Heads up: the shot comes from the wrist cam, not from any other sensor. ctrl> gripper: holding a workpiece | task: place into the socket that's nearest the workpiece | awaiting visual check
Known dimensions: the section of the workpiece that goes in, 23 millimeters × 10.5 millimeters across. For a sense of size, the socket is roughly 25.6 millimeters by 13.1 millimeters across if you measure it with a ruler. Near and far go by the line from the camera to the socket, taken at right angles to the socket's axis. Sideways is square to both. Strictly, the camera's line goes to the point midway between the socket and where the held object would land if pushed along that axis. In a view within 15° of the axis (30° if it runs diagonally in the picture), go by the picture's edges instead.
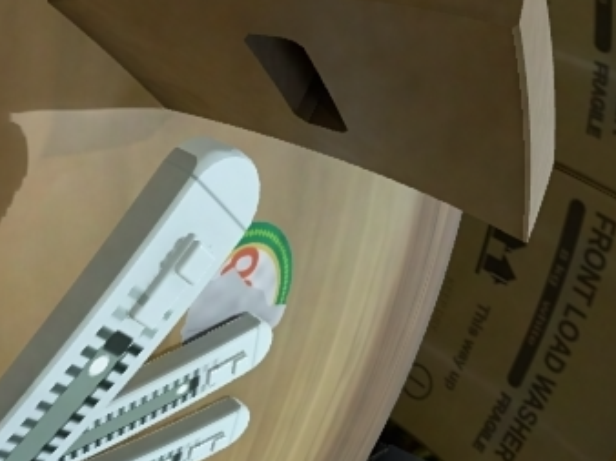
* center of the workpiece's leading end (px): x=237, y=152
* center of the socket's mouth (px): x=298, y=84
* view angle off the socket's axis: 62.5 deg
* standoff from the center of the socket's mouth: 13.7 mm
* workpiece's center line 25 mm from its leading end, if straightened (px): x=173, y=256
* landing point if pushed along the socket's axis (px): x=267, y=98
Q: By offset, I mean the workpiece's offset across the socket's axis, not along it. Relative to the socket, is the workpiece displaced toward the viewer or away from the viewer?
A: Away from the viewer
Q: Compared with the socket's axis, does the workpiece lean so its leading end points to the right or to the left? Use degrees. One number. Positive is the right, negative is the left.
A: +4.5
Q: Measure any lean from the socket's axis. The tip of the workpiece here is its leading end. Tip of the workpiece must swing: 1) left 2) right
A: 1
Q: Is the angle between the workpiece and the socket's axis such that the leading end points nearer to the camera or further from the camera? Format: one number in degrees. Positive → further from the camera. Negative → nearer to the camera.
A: -4.0
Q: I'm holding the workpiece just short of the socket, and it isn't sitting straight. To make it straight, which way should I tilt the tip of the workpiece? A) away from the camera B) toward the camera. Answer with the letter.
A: A
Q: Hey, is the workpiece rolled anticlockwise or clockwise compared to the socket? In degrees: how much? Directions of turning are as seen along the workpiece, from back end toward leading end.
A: 1.2 deg anticlockwise
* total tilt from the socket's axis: 6.0 deg
